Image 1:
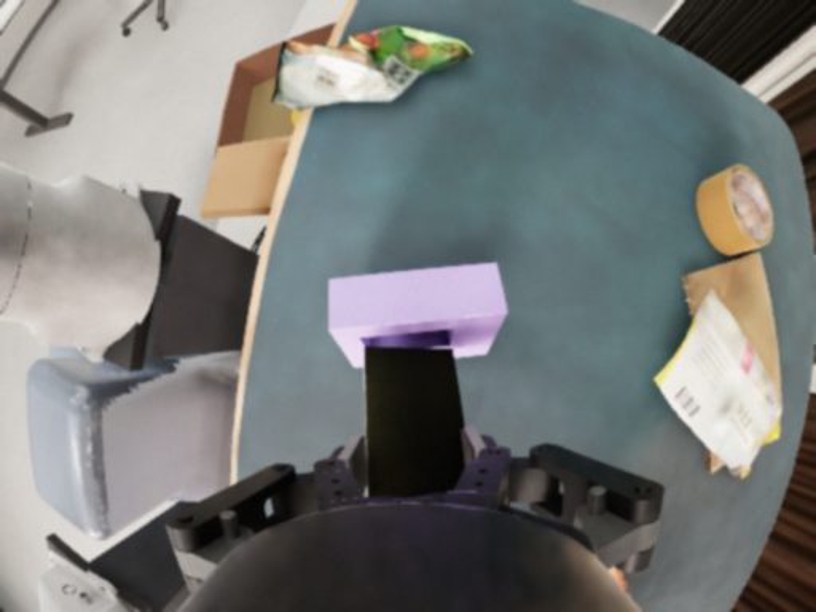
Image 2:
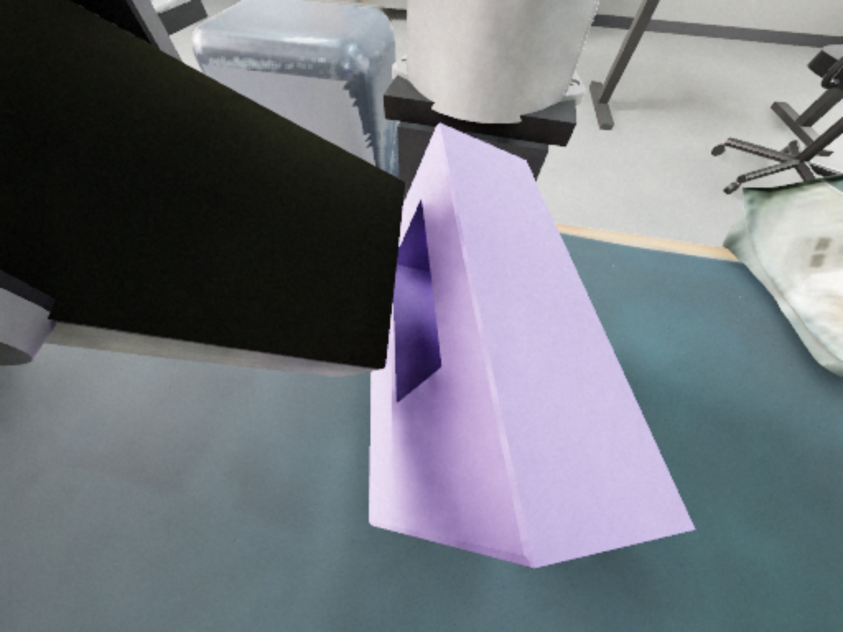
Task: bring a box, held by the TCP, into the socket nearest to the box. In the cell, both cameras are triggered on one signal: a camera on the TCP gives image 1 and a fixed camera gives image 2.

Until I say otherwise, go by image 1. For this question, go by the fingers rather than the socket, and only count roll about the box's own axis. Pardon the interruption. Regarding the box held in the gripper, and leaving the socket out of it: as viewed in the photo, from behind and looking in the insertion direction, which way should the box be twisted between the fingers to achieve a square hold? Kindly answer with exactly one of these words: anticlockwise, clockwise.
anticlockwise
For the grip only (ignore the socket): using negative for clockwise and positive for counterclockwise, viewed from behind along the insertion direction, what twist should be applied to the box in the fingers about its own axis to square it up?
14°
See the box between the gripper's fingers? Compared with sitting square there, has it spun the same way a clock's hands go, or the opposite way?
It has spun the same way as a clock's hands, by 14°.
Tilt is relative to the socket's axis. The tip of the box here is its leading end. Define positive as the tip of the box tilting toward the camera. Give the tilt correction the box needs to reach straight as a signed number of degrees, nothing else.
11
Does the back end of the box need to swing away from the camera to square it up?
Yes
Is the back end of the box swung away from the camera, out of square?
No
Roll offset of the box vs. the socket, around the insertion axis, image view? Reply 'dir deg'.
cw 14
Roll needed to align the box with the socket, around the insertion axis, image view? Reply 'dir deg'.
ccw 14
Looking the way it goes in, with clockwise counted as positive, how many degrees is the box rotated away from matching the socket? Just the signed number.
+14
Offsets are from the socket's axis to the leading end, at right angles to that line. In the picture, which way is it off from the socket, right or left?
left
